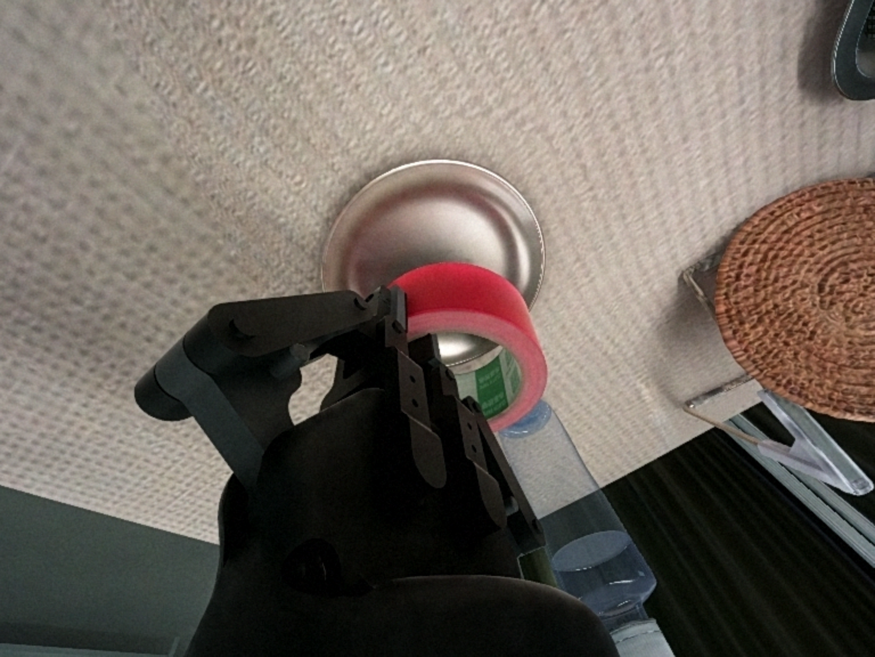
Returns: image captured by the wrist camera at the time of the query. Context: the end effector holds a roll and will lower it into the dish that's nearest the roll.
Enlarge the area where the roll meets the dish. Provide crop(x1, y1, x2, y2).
crop(240, 30, 690, 480)
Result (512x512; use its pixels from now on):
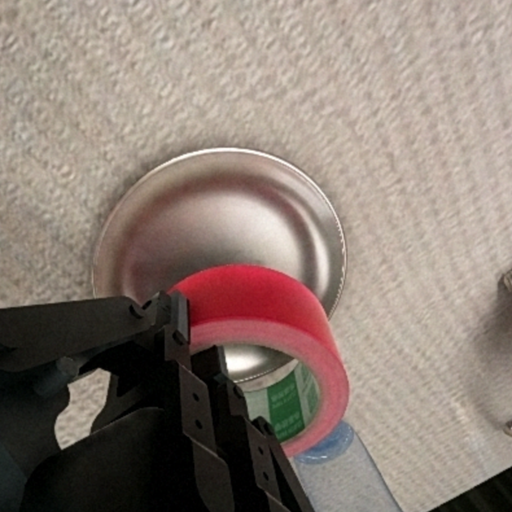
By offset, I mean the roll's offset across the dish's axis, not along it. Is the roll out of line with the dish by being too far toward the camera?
No
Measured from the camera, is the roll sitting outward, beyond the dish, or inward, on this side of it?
Outward
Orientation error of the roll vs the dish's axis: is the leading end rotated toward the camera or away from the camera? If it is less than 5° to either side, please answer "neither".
neither
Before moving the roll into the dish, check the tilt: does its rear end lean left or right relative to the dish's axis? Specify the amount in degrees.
11° left
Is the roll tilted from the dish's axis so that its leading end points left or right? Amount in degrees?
11° right
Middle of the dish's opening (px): (225, 289)
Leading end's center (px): (238, 346)
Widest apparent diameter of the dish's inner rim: 249 px
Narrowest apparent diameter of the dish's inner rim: 225 px
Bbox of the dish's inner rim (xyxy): [97, 154, 342, 383]
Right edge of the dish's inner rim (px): (342, 247)
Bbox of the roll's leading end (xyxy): [148, 264, 328, 406]
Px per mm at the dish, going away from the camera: 1.6
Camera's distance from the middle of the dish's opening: 20.4 cm
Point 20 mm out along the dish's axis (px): (231, 306)
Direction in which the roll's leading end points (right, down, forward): [0.01, -0.63, 0.78]
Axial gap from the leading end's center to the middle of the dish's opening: 14 mm
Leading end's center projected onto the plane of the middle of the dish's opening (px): (234, 333)
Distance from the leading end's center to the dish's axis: 30 mm
